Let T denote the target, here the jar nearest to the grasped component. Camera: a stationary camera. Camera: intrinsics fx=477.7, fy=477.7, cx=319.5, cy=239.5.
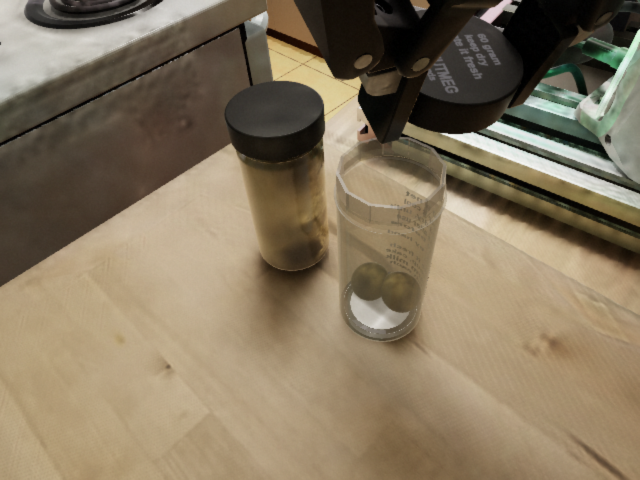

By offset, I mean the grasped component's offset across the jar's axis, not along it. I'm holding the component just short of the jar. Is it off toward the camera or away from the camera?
It's off away from the camera.
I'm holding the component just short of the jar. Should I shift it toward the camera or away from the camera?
I should shift it toward the camera.
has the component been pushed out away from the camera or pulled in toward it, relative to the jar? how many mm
pushed out away from the camera, 14.7 mm
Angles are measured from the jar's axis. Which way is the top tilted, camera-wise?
Toward the camera.
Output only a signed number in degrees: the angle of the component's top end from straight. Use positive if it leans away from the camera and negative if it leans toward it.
-9
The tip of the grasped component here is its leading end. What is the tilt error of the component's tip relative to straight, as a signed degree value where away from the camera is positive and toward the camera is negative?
+9°
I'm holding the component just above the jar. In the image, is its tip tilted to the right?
No
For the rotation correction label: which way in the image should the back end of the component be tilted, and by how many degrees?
Left, 10°
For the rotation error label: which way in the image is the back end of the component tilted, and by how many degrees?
Right, 10°
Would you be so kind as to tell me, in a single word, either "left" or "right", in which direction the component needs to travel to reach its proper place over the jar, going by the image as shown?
left
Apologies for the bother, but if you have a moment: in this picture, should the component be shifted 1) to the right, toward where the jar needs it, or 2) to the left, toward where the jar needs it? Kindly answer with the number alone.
2
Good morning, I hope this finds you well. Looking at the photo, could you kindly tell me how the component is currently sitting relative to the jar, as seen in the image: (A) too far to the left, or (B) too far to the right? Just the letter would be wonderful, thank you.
B
